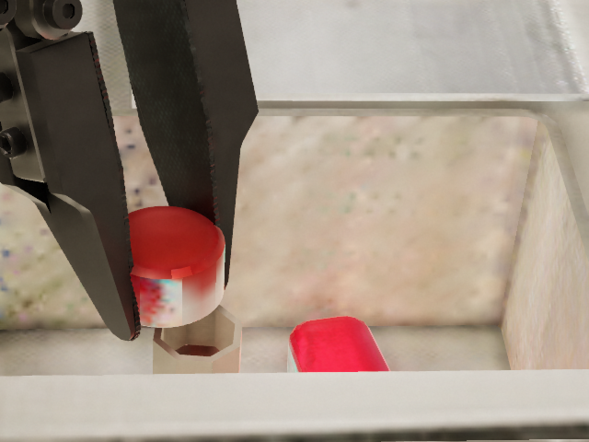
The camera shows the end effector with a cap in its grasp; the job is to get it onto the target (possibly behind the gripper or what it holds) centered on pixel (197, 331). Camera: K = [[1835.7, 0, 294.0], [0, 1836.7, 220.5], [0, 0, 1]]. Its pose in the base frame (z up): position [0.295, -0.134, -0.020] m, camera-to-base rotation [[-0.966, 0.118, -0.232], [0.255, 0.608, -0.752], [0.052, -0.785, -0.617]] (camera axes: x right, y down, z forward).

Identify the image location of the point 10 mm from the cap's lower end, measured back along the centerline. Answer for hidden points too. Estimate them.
(163, 249)

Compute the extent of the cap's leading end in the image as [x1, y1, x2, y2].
[103, 256, 223, 329]

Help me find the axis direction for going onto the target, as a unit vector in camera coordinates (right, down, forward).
[-0.05, 0.78, 0.62]

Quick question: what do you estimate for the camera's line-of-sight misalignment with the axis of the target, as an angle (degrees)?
48.3°

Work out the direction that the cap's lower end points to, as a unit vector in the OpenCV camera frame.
[-0.03, 0.82, 0.57]

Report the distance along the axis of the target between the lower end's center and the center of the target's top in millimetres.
8.4 mm

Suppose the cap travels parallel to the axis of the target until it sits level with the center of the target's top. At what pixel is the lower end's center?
(163, 325)

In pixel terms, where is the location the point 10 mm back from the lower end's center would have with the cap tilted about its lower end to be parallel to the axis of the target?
(163, 251)

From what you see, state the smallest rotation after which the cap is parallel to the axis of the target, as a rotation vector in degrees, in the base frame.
[-3, 0, 0]

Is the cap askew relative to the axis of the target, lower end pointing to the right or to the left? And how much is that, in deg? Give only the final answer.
Right, 1.0°

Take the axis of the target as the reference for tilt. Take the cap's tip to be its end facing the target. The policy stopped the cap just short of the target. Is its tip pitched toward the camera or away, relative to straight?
Its tip is pitched toward the camera.

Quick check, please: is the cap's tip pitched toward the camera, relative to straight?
Yes

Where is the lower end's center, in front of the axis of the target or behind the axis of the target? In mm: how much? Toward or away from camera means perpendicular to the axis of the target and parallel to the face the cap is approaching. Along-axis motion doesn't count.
Behind, 1.6 mm

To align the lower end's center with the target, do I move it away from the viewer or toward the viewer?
Toward

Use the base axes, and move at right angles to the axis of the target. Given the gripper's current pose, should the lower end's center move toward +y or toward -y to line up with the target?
+y

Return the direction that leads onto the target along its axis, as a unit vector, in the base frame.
[0.00, 0.00, -1.00]
